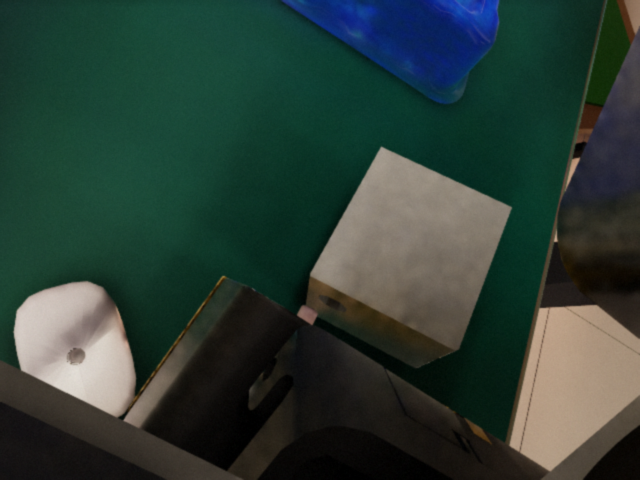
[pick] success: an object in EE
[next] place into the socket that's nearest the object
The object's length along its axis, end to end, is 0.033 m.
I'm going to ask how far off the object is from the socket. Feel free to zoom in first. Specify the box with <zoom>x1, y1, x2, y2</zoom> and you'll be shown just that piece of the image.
<zoom>260, 240, 380, 360</zoom>
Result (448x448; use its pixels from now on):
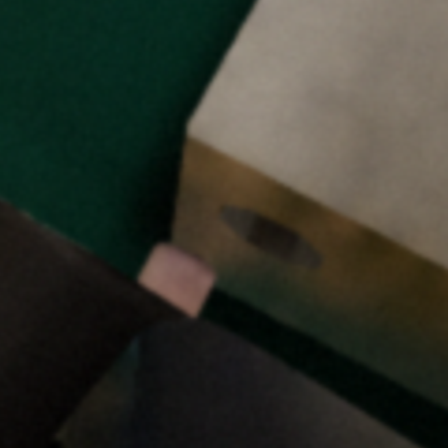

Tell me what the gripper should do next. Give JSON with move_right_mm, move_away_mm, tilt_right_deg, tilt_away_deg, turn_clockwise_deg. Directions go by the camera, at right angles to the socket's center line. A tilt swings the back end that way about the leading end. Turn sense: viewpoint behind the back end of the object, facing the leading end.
{"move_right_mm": 4.7, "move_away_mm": -10.9, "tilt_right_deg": -1, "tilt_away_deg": 3, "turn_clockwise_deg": 0}
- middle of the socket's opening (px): (270, 237)
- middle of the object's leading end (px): (187, 258)
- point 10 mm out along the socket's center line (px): (205, 362)
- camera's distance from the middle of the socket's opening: 11.6 cm
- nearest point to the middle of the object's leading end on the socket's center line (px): (260, 257)
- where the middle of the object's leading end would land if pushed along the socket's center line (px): (196, 240)
